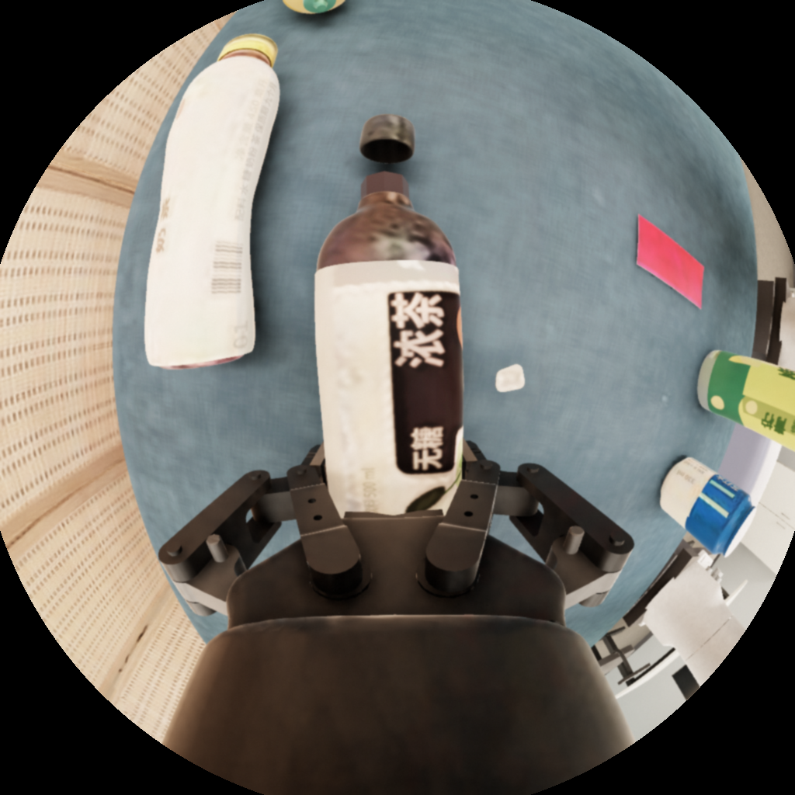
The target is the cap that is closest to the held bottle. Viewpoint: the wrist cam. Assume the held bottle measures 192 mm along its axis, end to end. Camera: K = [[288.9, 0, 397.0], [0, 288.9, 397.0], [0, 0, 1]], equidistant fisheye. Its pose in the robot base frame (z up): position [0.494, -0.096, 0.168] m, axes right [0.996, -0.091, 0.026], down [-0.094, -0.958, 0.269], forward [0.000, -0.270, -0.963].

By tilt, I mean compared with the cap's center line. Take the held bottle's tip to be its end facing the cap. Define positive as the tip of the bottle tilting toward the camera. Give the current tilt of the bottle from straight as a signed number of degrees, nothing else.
-7
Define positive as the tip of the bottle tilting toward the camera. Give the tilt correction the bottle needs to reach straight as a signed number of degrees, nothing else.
7
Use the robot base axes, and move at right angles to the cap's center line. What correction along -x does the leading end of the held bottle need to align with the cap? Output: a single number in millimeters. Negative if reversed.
0.6
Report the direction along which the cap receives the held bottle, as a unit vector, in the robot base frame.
[0.16, 0.99, 0.00]
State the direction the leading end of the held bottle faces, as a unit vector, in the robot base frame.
[0.06, 0.99, -0.12]
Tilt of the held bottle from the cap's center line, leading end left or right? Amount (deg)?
5 degrees left
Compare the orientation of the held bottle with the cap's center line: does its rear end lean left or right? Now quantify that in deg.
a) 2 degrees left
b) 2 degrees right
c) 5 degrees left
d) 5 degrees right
d
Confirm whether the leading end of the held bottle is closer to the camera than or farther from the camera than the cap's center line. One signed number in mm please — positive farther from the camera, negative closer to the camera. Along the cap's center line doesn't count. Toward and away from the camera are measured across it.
-0.4
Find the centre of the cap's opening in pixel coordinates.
[386, 151]
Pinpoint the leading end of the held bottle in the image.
[384, 183]
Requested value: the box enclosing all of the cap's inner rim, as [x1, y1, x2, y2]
[362, 139, 410, 162]
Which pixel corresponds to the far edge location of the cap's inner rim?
[385, 162]
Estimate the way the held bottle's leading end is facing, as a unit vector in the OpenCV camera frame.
[-0.03, -0.99, -0.15]
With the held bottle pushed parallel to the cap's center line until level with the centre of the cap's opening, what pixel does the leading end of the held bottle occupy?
[387, 151]
